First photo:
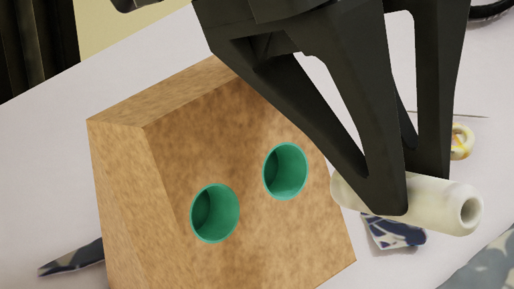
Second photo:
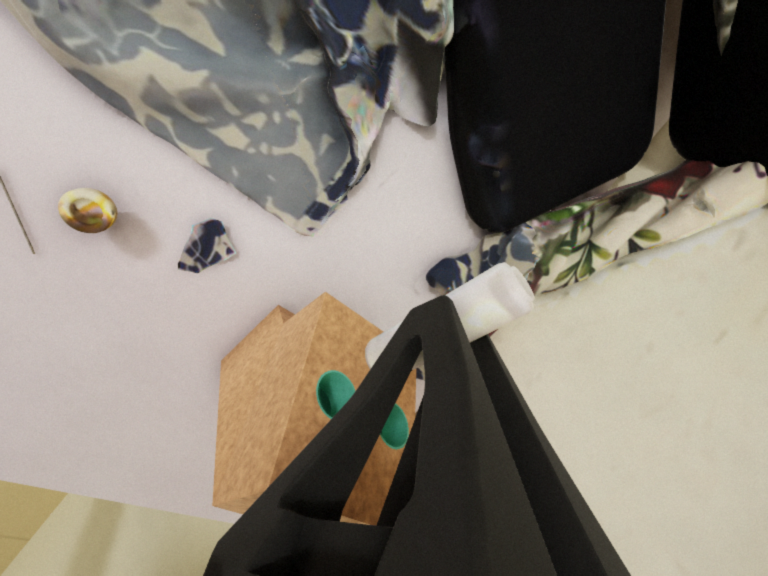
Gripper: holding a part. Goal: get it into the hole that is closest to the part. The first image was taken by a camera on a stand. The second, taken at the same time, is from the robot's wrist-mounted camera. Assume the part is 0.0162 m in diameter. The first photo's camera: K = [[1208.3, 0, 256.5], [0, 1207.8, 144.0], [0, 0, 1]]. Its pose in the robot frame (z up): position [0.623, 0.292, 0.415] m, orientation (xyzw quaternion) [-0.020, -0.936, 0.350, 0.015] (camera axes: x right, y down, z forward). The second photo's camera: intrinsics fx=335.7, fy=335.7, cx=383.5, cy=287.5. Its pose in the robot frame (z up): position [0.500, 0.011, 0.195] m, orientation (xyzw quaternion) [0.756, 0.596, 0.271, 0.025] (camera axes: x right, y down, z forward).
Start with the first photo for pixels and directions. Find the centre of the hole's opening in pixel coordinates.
[285, 171]
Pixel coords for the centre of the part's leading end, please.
[344, 182]
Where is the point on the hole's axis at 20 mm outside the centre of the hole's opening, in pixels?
[321, 177]
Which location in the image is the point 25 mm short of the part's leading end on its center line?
[394, 194]
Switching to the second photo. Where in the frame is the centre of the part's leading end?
[377, 361]
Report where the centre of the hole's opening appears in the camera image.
[337, 395]
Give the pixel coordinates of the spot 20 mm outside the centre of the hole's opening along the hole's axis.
[370, 379]
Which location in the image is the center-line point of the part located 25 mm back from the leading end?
[430, 333]
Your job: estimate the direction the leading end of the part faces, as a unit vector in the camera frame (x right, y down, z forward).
[-0.71, 0.49, 0.51]
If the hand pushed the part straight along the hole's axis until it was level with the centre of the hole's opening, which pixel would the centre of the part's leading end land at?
[332, 385]
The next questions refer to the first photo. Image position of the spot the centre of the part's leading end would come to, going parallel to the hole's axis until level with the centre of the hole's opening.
[295, 174]
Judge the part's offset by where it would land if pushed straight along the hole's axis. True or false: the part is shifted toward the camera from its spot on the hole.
False
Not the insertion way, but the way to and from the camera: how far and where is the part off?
5 mm too far from the camera
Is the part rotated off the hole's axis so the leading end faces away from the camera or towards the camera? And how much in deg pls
1 degree towards
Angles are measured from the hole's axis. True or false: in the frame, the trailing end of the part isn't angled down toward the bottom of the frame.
False
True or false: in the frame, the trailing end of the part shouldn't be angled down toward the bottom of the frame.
True
